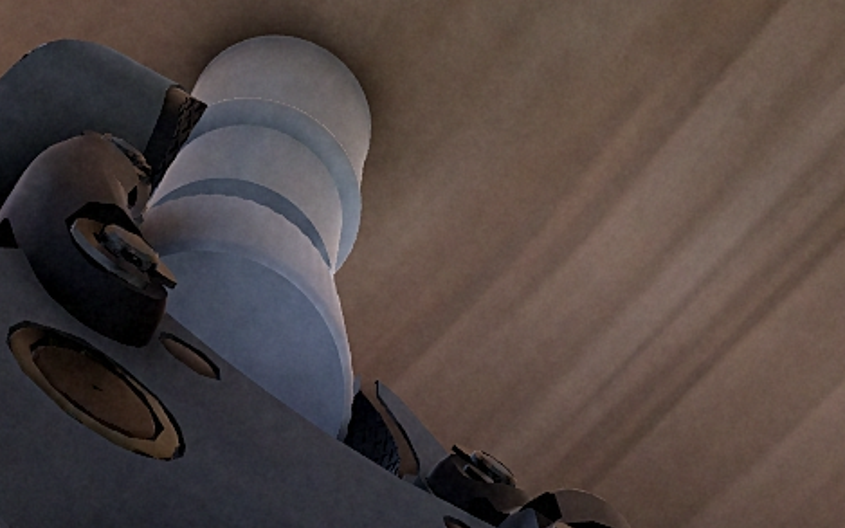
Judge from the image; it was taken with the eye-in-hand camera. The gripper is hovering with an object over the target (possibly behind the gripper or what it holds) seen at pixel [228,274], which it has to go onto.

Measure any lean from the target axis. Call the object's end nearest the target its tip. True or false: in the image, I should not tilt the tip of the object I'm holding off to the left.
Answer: True
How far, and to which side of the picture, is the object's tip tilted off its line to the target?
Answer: 4° to the left
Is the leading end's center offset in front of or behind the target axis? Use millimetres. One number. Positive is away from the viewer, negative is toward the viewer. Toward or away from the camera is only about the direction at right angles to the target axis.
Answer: -2.2
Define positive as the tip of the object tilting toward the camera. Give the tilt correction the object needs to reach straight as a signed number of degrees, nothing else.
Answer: 13
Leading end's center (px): (211, 323)
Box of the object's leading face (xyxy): [81, 193, 341, 453]
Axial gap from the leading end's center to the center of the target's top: 18.5 mm
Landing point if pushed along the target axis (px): (231, 262)
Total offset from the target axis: 2.2 mm
